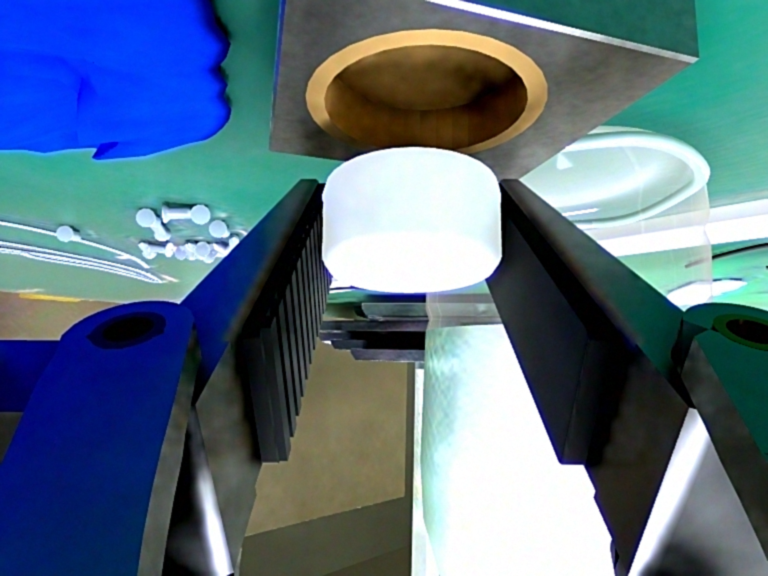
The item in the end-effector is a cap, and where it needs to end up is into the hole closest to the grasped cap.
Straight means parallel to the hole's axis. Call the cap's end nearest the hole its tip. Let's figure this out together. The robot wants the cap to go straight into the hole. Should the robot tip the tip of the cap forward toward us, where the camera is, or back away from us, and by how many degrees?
Forward toward us, 6 degrees.
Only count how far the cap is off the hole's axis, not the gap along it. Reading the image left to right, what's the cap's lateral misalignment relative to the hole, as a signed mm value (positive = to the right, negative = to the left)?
-2.4 mm
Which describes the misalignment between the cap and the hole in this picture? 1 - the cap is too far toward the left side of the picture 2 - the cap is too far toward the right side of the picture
1
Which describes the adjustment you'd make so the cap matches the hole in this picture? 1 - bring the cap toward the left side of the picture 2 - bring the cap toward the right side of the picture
2
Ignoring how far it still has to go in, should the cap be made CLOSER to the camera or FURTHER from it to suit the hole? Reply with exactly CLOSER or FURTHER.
CLOSER
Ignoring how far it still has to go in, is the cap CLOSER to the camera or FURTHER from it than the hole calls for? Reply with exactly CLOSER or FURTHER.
FURTHER
